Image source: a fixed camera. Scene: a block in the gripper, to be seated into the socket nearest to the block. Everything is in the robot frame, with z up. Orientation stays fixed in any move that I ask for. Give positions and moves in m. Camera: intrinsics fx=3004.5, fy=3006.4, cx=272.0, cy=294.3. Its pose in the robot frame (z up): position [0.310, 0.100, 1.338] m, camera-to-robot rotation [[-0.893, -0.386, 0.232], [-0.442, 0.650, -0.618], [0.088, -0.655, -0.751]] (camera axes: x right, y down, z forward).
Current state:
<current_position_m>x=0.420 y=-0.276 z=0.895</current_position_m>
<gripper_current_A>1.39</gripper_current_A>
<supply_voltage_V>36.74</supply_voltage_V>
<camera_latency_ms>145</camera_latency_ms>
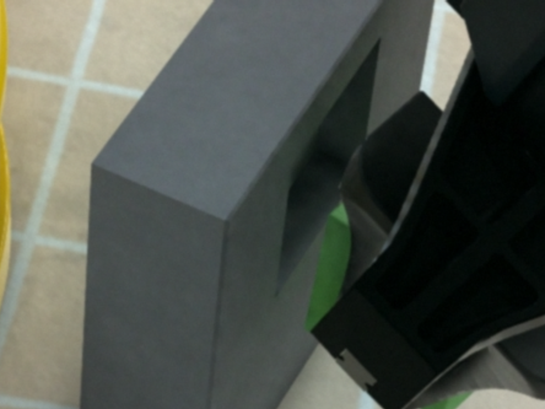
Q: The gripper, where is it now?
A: x=0.420 y=-0.276 z=0.895
